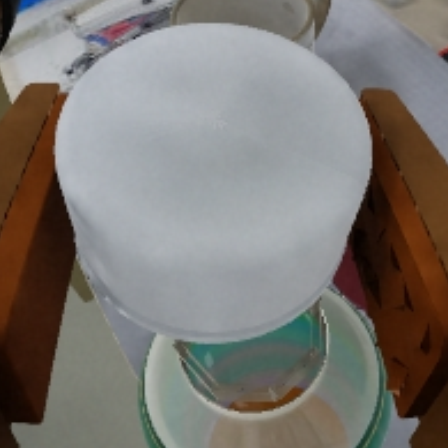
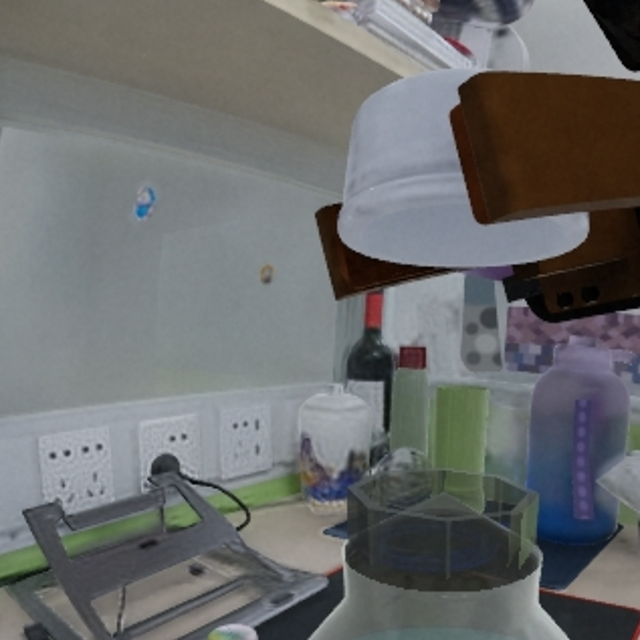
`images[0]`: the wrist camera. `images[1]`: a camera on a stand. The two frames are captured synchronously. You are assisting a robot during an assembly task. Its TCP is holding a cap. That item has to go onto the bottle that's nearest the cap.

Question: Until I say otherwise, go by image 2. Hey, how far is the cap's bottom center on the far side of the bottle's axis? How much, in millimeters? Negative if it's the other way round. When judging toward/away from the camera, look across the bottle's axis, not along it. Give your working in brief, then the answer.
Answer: Image 2: bottom at (463, 239), bottle at (444, 490)
Image 1: bottom at (210, 214), bottle at (247, 321)
Let g be the gap along the axis, d the offset away from image 2's camera, and s the offset to the right in image 2
s ≈ 0.3 mm
In image 2 it looks 30.0 mm out along the axis: 0.96 g + 0.26 d = 30.0
In image 1 it looks -1.6 mm across the axis (right is positive): 0.77 d - 0.63 s = -1.6
Solving: g = 31.7 mm, d = -1.8 mm
=> -1.8
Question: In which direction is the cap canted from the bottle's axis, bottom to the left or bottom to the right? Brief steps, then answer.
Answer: Bottom at (463, 239)
10 mm back along its center line: (465, 164)
If it were straight, that would be at (471, 161)
The difference has a component of 5.5 px to the left
At about 8.03 px/mm, that's 5.5 / 8.03 = 0.7 mm
Its rear end leans asin(0.7 / 10) = 4° that way, so its bottom points to the right
=> Right
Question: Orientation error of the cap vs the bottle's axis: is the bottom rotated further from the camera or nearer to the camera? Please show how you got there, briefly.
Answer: If it were straight, the cap would be seen about 99° from end-on
It's seen about 107° from end-on
Its rear end leans 107 - 99 = 8° further from the camera, so its bottom points nearer to the camera
=> Nearer
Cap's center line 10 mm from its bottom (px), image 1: (213, 160)
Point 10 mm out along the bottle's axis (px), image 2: (447, 413)
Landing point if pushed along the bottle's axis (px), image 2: (446, 493)
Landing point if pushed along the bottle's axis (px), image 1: (236, 318)
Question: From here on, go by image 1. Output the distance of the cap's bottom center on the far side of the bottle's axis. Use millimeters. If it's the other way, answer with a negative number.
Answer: +0.9
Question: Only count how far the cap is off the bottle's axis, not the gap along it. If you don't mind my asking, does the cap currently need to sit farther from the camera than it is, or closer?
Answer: closer
